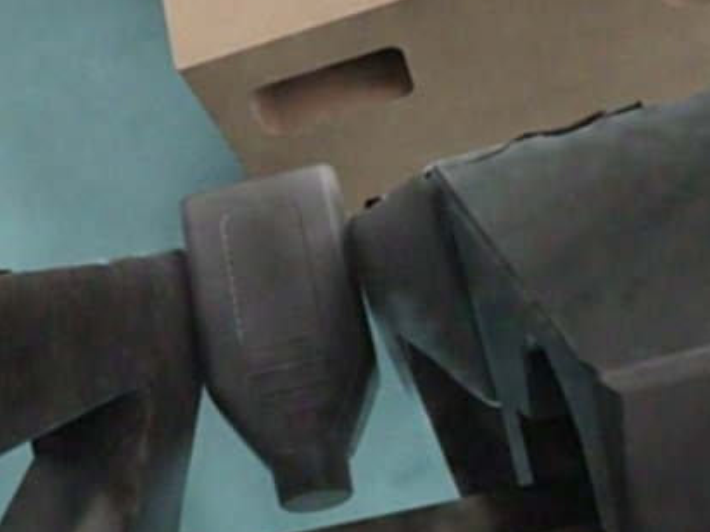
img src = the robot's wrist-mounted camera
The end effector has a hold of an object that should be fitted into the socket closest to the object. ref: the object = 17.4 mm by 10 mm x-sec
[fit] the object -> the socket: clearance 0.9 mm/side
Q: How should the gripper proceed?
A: Swing the object's back end 4.1° away from the viewer, pivoting on its leading end. Twist it 6.5° anticlockwise, as seen from its back end. Move the object 10 mm to the right and 6 mm away from the viewer. Then guide it straight in.
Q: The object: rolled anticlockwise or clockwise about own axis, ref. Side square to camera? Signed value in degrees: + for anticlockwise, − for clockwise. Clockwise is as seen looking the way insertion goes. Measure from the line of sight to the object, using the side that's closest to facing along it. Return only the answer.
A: +5.0
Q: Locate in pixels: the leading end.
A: [261, 197]
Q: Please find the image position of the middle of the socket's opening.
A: [331, 93]
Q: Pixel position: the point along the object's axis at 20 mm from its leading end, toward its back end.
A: [291, 361]
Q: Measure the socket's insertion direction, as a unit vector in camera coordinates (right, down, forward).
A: [-0.18, -0.90, 0.40]
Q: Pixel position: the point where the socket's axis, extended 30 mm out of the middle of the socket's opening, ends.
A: [385, 321]
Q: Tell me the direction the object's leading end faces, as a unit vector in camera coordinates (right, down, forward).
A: [-0.16, -0.87, 0.46]
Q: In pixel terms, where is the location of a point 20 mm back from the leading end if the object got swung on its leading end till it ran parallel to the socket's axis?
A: [294, 365]
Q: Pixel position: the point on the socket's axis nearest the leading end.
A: [356, 199]
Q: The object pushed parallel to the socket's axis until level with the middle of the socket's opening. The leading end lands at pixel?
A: [238, 87]
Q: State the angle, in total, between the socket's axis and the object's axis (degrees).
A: 4.1
